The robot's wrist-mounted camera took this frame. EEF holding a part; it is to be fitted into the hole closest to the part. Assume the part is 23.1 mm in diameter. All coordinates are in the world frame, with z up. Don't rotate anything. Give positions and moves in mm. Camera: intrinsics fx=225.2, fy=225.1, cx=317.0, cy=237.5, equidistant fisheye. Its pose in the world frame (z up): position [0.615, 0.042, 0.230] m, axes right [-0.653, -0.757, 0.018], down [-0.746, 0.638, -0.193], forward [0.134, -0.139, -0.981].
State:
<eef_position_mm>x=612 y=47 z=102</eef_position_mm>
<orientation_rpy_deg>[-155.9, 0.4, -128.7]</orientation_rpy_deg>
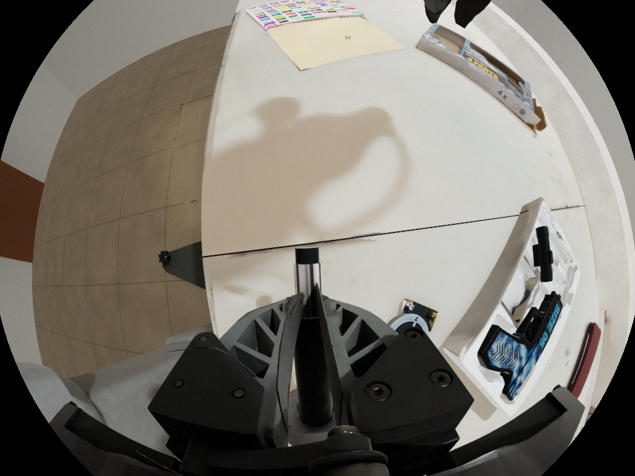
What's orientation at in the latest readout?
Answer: [-155.9, 0.4, -128.7]
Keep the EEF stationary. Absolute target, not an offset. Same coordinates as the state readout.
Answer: x=612 y=47 z=102
